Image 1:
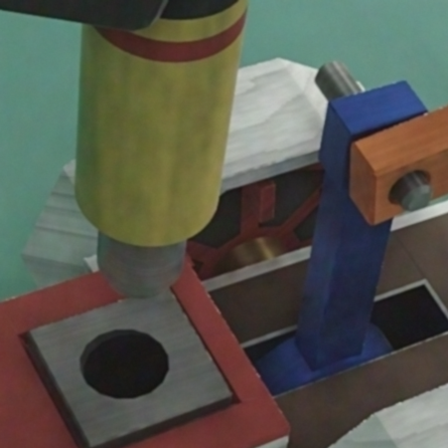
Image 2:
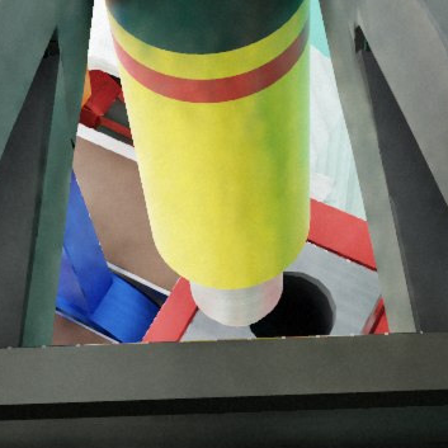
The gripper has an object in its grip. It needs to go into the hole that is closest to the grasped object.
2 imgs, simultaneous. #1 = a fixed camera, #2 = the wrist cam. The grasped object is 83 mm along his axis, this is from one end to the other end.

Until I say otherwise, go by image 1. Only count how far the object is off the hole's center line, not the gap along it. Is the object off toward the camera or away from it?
away
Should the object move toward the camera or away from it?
toward
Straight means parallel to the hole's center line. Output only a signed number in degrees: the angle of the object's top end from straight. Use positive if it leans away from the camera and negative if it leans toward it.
-2
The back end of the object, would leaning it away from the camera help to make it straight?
Yes
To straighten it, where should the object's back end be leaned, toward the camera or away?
It should be leaned away from the camera.
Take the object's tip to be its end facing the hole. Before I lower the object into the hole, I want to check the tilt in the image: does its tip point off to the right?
No
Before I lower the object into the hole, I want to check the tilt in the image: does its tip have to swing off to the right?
Yes
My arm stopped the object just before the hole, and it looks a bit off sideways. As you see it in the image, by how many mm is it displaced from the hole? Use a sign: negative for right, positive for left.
-2 mm
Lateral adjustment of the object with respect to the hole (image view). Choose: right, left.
Left
